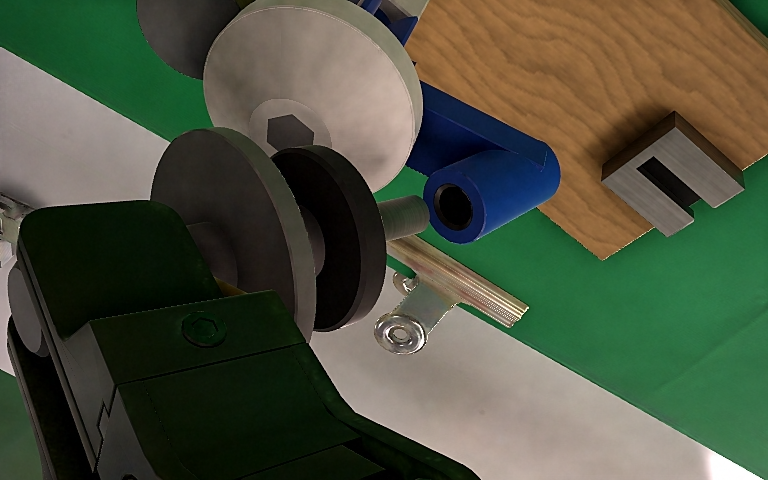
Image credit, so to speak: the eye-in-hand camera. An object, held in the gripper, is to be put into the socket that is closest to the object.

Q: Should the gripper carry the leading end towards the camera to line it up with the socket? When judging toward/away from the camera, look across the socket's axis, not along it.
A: yes
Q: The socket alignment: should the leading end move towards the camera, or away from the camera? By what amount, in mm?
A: 2.6 mm towards
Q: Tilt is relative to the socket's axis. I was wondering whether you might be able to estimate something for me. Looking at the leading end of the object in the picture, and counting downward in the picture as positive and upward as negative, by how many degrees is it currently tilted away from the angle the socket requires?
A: +9.5°
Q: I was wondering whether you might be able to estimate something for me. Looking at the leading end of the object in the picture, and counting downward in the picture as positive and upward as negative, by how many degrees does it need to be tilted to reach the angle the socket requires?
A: -9.5°
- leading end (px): (418, 213)
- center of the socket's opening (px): (452, 206)
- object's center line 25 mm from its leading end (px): (325, 236)
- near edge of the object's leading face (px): (430, 206)
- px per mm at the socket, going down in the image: 4.7
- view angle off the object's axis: 44.9°
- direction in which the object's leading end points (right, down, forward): [0.72, -0.19, 0.67]
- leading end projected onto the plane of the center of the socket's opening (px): (440, 201)
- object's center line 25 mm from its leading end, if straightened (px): (333, 256)
